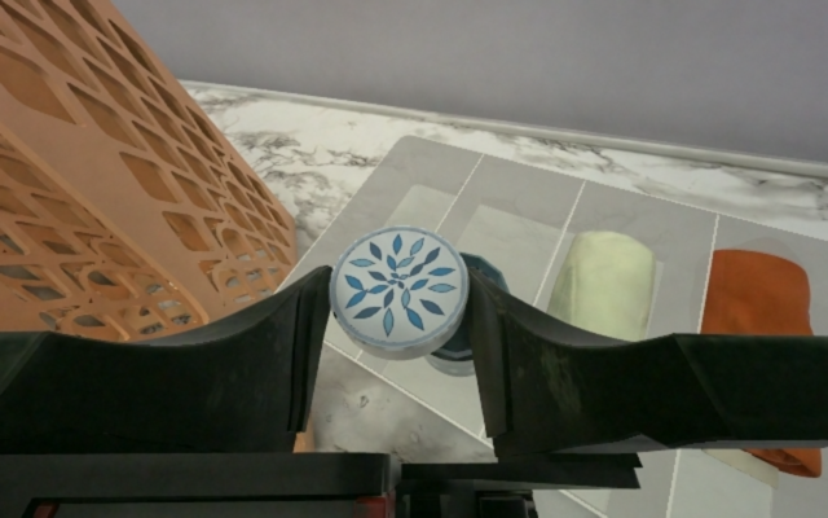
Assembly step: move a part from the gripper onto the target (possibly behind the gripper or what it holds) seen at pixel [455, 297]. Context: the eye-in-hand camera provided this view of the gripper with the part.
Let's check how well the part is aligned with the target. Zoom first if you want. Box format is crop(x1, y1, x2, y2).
crop(270, 120, 570, 420)
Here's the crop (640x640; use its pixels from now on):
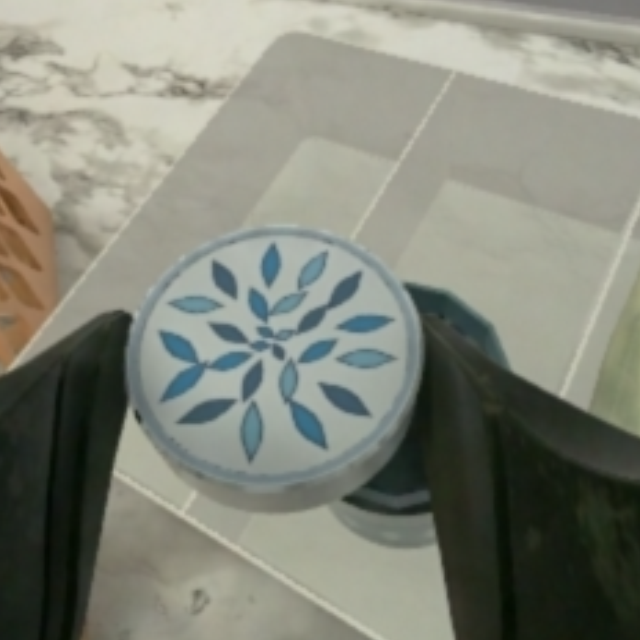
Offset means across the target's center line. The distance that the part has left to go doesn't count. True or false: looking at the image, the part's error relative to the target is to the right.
False
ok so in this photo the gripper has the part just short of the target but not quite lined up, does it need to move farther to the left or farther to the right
farther to the right
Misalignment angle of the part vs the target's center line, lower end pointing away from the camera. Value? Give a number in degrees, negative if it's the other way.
-2
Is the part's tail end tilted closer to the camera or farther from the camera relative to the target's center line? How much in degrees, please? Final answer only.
farther, 2°
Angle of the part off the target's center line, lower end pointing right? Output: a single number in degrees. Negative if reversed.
-6
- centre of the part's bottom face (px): (279, 373)
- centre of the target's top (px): (394, 378)
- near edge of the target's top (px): (432, 490)
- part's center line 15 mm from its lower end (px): (272, 341)
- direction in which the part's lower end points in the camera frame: [0.05, 0.54, 0.84]
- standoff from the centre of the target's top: 14.3 mm
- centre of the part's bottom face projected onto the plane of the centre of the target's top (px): (289, 395)
